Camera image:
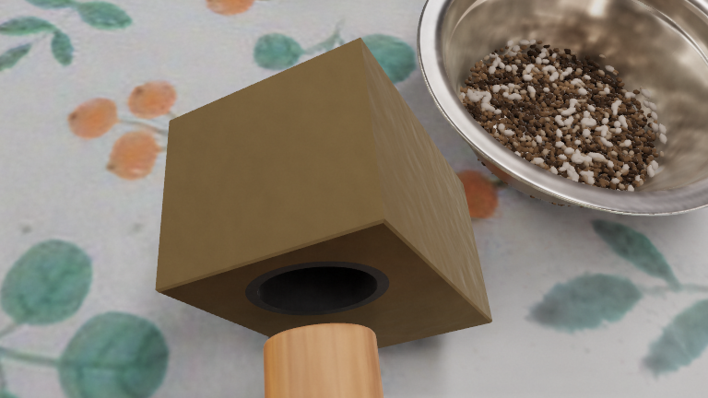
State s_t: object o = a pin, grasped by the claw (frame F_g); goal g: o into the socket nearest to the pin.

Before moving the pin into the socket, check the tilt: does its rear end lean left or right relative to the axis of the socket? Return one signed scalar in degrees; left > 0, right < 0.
-1
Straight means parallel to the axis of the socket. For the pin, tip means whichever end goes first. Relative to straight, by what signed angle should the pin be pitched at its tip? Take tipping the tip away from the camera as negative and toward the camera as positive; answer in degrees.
-2°
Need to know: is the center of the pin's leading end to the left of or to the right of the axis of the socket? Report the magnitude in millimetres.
Left, 0.3 mm
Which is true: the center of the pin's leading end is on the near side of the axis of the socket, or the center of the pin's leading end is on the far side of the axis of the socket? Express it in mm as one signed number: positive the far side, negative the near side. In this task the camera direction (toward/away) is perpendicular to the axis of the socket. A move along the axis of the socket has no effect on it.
0.2
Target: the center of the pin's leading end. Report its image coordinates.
(319, 338)
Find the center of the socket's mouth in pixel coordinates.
(318, 290)
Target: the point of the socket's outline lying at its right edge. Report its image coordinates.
(378, 286)
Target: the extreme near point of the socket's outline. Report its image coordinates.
(316, 266)
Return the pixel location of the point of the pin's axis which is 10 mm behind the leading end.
(323, 382)
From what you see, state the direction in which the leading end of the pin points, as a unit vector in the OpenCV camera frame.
[-0.11, -0.88, 0.46]
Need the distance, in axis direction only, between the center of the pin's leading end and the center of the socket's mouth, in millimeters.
11.7 mm
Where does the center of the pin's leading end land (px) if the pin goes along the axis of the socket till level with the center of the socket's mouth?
(316, 291)
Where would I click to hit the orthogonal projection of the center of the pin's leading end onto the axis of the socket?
(321, 338)
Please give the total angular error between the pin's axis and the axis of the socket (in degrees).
2 degrees
